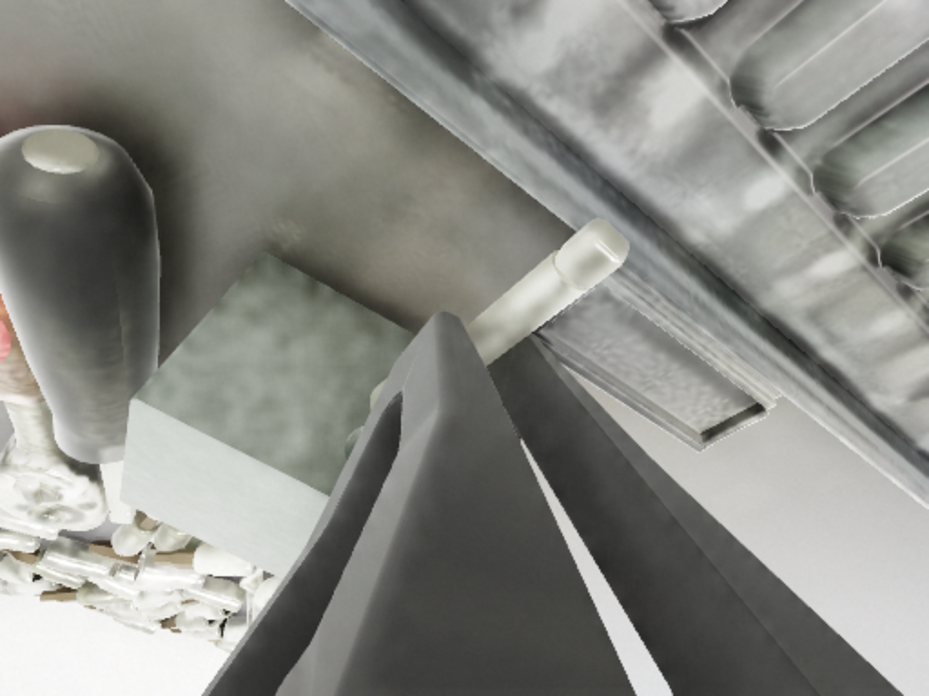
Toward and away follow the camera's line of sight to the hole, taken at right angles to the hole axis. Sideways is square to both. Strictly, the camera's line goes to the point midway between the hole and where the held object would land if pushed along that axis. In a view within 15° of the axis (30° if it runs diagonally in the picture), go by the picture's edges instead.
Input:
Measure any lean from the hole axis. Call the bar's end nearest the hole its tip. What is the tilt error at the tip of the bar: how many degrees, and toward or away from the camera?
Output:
2° away from the camera
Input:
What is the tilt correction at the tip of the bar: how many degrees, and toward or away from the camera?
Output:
2° toward the camera
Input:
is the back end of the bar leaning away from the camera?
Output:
no
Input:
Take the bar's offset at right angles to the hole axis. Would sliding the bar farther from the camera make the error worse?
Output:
Yes
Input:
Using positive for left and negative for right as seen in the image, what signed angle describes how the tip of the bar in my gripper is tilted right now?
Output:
9°
